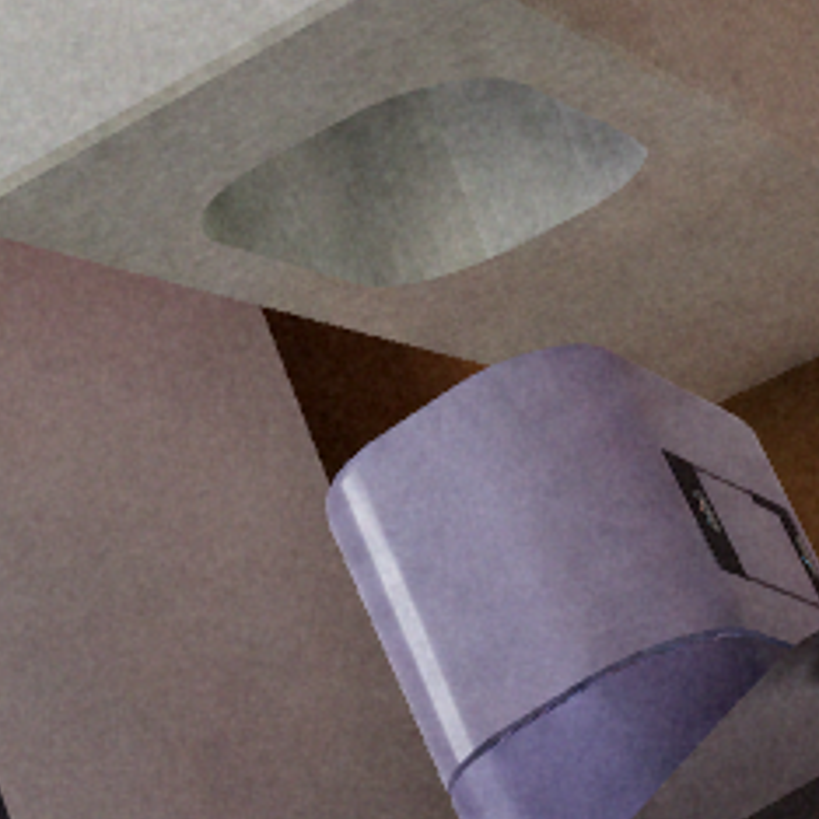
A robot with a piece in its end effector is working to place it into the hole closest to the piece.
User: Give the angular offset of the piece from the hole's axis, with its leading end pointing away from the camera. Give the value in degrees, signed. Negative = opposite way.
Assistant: 10

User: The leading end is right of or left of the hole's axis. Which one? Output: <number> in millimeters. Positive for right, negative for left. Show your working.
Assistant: Leading end at [544, 465], hole at [434, 190]
Gap along the axis ≈ 19.7 mm
Pushed straight in, it lands at [440, 188]
Its miss has a component of 6.4 px right
Scale that way ≈ 15.36 px/mm
Offset = 6.4 / 15.36 = 0.4 mm
=> 0.4

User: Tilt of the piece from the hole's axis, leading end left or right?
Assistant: Left
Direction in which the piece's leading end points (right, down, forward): [-0.38, -0.86, 0.33]
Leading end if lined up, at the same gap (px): [538, 467]
